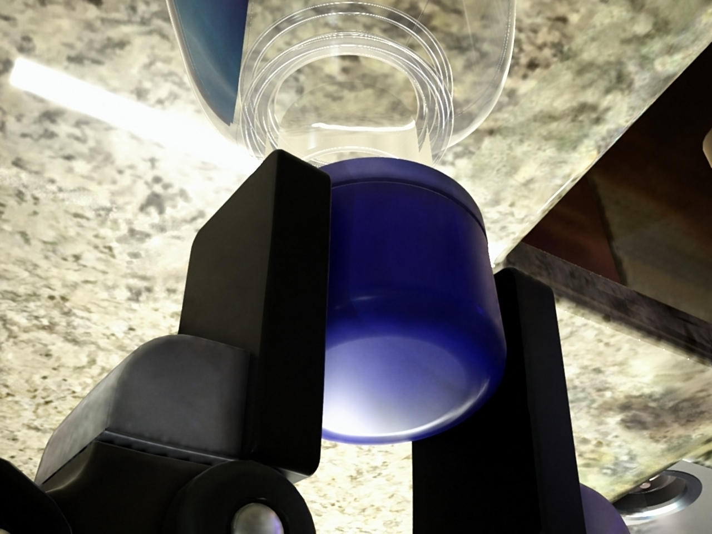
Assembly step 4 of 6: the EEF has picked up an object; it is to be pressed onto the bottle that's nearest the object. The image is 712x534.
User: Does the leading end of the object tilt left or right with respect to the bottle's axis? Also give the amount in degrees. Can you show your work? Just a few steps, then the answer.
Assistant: Leading end at (370, 243)
20 mm back along its center line: (379, 365)
If it were straight, that would be at (376, 365)
The difference has a component of 2.7 px right
At about 8.47 px/mm, that's 2.7 / 8.47 = 0.3 mm
Its back end leans asin(0.3 / 20) = 1° that way, so its leading end points left
=> 1° left
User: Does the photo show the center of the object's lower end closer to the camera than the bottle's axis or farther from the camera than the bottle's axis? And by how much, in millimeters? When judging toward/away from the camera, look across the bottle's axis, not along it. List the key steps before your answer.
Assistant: Leading end at (370, 243), bottle at (349, 210)
Gap along the axis ≈ 8.9 mm
Pushed straight on, it lands at (367, 198)
Its miss has a component of 10.6 px closer to the camera
Scale that way ≈ 5.15 px/mm
Offset = 10.6 / 5.15 = 2.1 mm
=> 2.1 mm closer
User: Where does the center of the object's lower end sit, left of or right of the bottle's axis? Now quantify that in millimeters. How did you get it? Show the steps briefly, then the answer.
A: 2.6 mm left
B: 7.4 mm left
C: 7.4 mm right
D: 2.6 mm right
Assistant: Leading end at (370, 243), bottle at (349, 210)
Gap along the axis ≈ 8.9 mm
Pushed straight on, it lands at (367, 198)
Its miss has a component of 18.4 px right
Scale that way ≈ 7.03 px/mm
Offset = 18.4 / 7.03 = 2.6 mm
=> D
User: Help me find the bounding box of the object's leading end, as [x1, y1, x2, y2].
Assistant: [254, 155, 483, 316]
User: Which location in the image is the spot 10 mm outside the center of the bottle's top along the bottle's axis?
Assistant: (351, 261)
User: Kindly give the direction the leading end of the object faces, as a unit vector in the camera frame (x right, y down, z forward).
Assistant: [-0.04, -0.74, 0.68]
